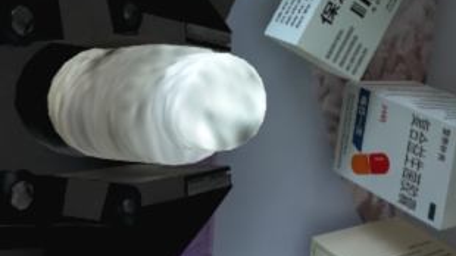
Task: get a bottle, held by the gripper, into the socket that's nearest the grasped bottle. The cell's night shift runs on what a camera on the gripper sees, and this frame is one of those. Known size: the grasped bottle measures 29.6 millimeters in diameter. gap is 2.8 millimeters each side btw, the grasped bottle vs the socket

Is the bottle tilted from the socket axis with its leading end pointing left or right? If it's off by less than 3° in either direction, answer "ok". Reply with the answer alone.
Left
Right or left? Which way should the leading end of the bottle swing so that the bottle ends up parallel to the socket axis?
Right
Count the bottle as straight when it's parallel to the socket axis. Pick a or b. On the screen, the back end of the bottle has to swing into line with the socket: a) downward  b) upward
a
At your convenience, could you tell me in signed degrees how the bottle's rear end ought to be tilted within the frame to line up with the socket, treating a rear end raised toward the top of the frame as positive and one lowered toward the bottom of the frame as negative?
-12°
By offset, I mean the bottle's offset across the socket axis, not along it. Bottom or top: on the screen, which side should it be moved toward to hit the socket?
top
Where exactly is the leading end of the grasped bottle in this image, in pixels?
(105, 102)
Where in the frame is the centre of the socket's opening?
(93, 95)
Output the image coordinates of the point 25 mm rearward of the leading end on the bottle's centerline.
(155, 102)
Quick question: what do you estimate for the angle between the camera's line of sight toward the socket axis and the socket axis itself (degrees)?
20
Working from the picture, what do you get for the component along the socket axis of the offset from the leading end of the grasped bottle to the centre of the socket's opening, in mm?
5.5
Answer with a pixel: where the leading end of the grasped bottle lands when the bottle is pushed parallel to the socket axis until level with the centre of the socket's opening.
(100, 97)
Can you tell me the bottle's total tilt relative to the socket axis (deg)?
18
